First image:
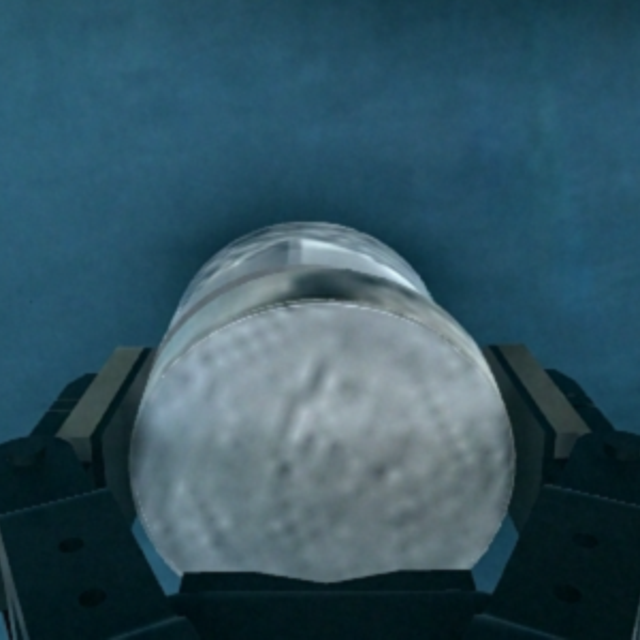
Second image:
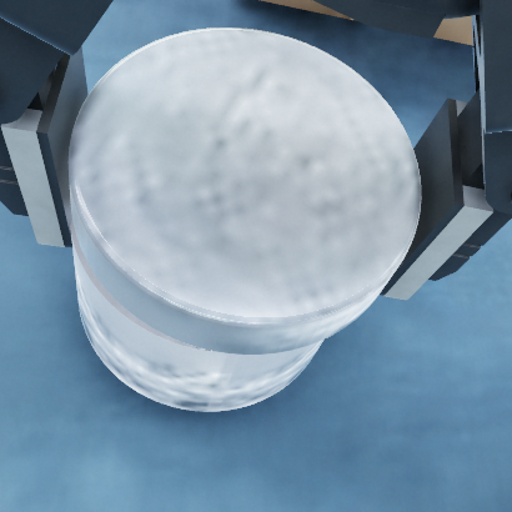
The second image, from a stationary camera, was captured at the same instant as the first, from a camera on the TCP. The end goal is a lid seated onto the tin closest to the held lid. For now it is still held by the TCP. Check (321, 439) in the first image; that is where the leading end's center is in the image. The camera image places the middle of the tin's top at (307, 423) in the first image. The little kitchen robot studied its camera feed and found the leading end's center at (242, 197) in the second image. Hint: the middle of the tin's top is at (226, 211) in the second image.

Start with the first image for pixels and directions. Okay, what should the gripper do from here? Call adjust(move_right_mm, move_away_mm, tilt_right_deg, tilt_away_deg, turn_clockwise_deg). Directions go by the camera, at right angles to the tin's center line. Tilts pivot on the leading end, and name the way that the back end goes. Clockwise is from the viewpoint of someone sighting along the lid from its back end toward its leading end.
adjust(-2.3, -0.2, 0, -3, 0)

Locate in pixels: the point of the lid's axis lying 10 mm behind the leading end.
(322, 471)

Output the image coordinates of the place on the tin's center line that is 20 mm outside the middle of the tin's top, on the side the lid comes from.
(307, 480)

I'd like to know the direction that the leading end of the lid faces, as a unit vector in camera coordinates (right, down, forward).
[0.00, -0.35, 0.94]

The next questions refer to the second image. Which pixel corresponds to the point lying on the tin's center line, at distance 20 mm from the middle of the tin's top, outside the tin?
(242, 145)

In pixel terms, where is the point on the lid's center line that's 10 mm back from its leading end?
(251, 166)

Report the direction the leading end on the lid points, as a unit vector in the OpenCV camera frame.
[-0.18, 0.43, 0.88]

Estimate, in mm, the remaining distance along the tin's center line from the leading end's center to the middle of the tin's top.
5.8 mm

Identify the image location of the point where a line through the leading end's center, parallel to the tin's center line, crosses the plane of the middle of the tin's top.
(238, 214)

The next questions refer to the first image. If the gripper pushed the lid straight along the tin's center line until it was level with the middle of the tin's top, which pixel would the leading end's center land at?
(320, 424)
